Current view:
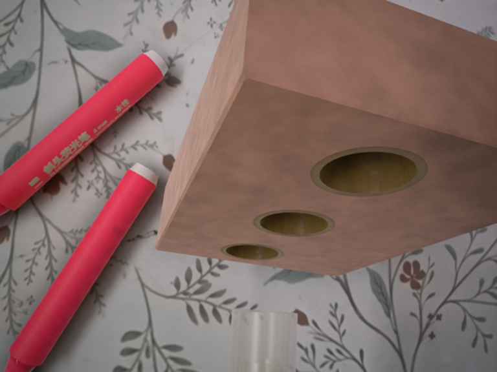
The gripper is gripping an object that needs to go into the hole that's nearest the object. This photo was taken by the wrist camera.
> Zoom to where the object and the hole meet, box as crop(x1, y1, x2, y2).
crop(120, 72, 420, 372)
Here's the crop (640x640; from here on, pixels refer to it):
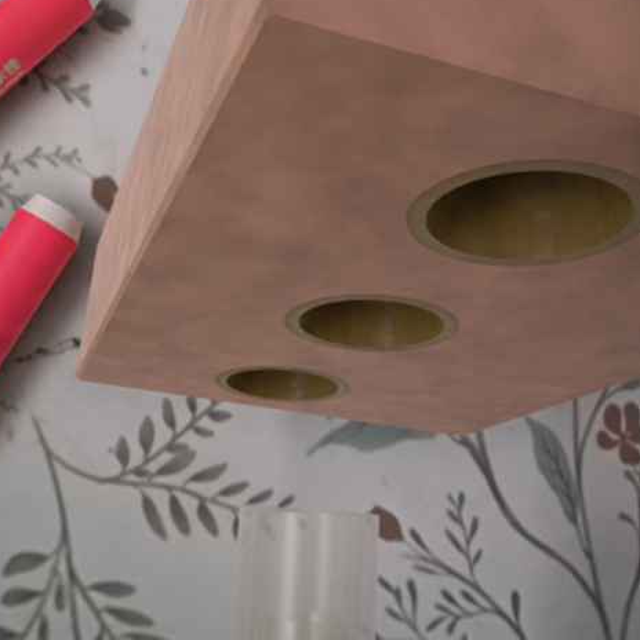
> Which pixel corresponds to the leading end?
(309, 509)
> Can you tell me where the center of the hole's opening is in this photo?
(370, 325)
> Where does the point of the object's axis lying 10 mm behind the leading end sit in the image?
(304, 608)
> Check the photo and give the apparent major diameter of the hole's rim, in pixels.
145 px
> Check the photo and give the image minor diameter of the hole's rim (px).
47 px
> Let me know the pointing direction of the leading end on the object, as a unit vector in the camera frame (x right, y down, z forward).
[0.06, -0.96, 0.29]
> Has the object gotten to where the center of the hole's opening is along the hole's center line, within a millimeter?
No
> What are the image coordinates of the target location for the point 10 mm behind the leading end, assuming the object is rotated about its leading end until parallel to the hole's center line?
(304, 609)
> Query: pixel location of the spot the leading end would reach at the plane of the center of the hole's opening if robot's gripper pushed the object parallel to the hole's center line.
(319, 307)
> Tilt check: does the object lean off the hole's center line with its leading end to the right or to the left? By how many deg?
0 deg
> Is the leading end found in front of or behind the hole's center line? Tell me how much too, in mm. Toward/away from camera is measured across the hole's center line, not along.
In front, 6 mm
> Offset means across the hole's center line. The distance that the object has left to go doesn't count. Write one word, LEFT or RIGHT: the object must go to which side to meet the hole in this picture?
RIGHT
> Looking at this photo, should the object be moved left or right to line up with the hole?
It should be moved right.
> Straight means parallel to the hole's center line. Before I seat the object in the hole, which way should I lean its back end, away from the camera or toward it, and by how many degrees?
Toward the camera, by 8 degrees.
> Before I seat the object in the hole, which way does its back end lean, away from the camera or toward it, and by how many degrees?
Away from the camera, by 8 degrees.
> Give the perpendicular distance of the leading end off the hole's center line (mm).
9 mm
